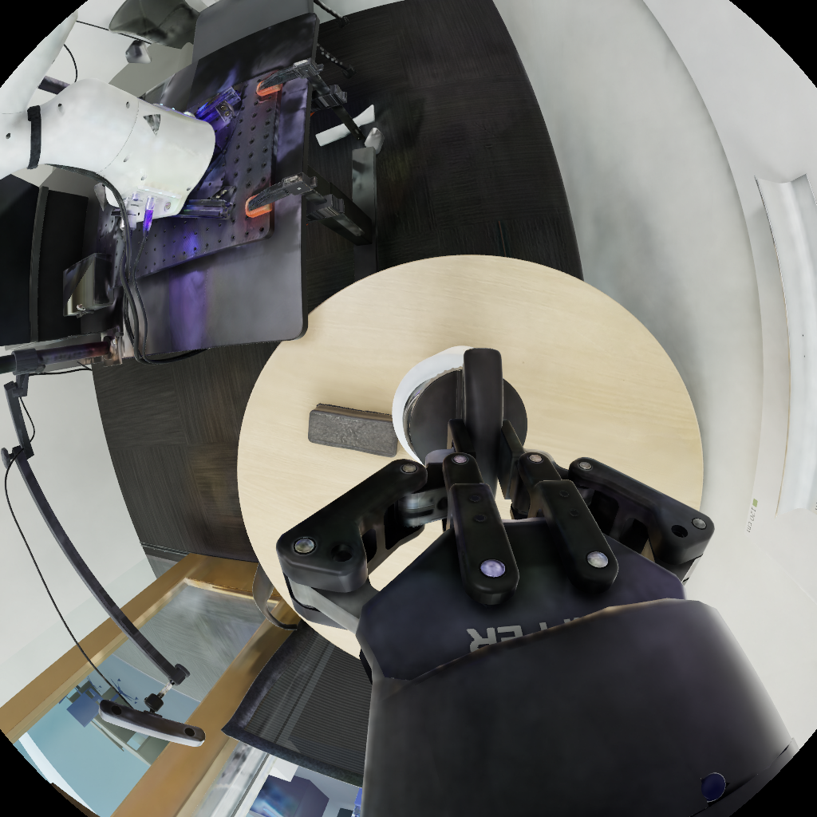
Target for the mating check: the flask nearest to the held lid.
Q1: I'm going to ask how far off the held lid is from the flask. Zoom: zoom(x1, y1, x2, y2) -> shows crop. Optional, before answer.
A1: zoom(350, 300, 590, 540)
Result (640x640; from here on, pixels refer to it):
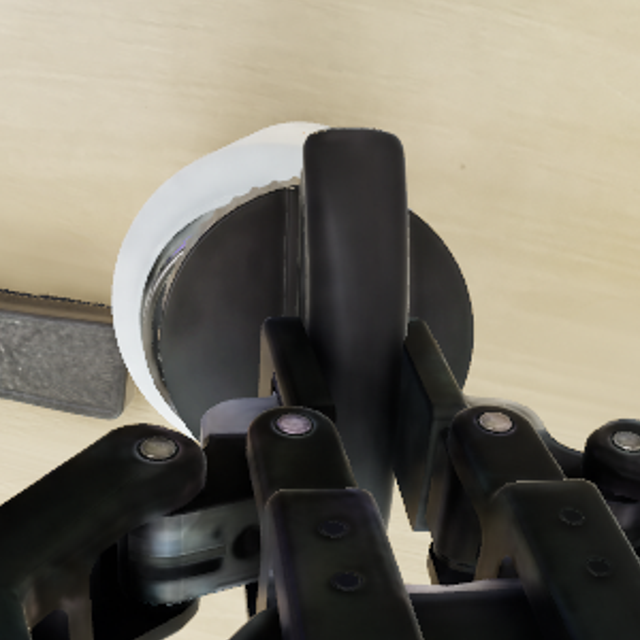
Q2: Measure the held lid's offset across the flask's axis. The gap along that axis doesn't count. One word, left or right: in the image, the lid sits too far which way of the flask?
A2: right
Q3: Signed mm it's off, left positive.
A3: -11.7 mm
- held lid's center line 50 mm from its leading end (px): [342, 385]
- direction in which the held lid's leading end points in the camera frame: [0.03, -0.19, 0.98]
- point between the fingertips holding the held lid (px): [341, 365]
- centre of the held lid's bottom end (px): [309, 322]
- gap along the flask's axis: 6.0 mm
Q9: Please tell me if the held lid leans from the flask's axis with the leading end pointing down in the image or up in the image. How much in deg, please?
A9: down, 1 degree
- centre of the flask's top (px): [259, 340]
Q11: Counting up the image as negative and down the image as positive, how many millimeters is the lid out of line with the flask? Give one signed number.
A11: -6.4 mm
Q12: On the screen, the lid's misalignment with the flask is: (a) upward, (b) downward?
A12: (a) upward
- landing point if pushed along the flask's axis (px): [309, 316]
